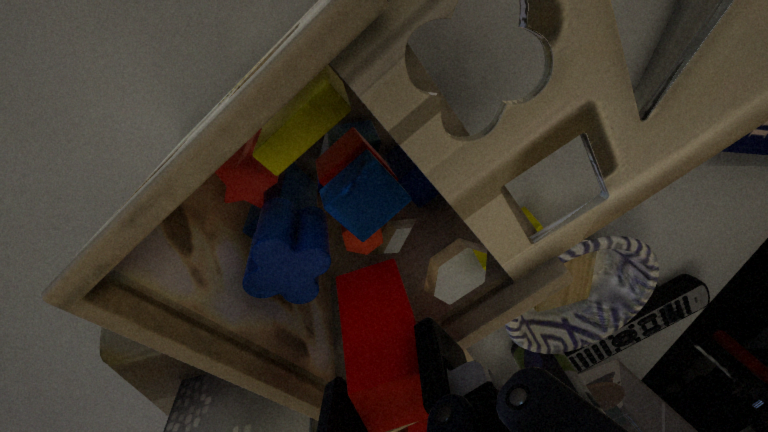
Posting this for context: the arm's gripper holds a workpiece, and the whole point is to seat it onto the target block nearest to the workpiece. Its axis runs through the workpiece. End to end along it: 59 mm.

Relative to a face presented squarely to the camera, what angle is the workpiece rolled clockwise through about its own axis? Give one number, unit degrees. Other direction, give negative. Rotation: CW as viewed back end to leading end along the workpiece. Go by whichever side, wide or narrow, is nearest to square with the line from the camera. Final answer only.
-6
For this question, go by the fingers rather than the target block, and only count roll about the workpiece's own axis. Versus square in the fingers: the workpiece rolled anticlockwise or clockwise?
clockwise
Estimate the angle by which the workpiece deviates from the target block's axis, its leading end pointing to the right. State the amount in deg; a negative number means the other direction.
-1
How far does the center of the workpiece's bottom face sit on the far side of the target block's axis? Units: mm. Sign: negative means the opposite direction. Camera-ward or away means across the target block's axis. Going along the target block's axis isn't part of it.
-7.9
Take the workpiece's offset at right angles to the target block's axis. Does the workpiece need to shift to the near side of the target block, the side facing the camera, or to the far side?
far
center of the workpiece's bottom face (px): [372, 288]
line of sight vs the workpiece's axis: 44 degrees
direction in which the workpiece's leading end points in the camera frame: [-0.18, -0.52, 0.84]
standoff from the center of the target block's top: 52.0 mm
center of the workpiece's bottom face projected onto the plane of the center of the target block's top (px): [360, 228]
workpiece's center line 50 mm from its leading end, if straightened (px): [391, 383]
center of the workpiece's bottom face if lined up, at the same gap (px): [375, 299]
